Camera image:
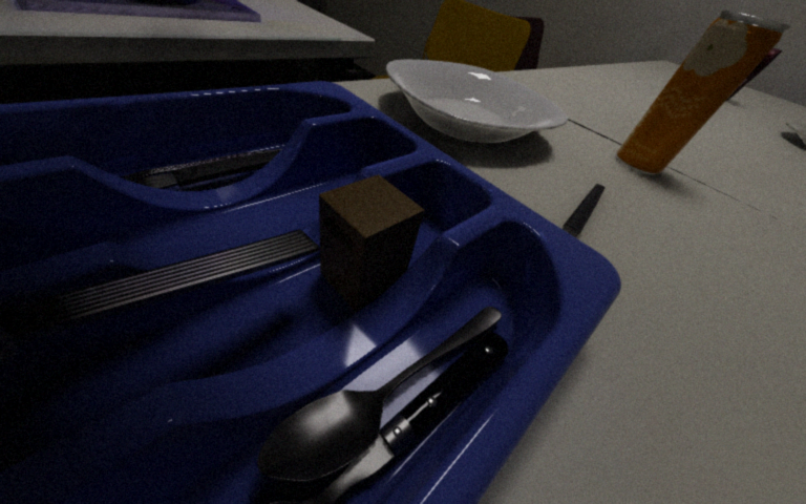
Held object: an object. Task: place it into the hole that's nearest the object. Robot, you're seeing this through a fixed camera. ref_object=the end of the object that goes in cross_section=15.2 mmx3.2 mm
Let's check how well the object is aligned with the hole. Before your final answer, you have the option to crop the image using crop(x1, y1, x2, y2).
crop(150, 140, 360, 350)
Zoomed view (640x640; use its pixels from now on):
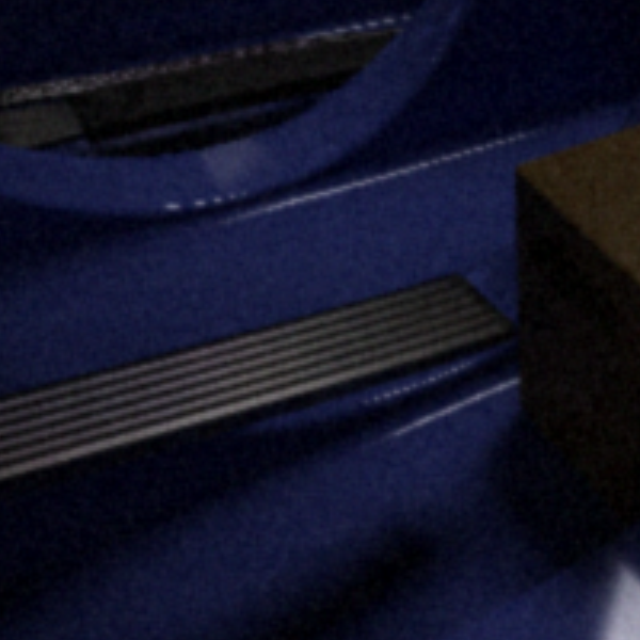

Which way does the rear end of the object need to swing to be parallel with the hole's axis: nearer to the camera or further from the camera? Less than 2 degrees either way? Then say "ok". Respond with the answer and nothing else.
Further

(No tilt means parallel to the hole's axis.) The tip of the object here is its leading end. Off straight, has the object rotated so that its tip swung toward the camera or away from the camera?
Away from the camera

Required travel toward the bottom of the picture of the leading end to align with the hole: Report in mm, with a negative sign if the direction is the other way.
2.7

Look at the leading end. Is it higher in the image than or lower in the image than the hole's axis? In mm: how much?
2.7 mm higher

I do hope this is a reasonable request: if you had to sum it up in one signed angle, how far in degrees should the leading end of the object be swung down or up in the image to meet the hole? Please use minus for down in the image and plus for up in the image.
+5°

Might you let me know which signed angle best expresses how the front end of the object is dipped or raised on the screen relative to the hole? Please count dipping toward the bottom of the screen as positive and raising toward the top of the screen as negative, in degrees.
+5°

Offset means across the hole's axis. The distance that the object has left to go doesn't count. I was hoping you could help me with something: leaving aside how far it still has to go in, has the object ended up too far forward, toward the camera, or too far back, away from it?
back

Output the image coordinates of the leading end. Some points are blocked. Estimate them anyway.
(490, 303)

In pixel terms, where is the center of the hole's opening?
(575, 286)

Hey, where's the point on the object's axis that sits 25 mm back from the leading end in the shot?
(333, 349)

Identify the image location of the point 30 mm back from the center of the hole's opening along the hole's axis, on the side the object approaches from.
(386, 368)

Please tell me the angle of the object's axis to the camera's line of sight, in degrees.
56

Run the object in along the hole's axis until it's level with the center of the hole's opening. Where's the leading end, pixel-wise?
(546, 279)

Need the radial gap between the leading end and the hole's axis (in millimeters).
8.8

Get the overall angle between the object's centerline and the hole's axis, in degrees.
14
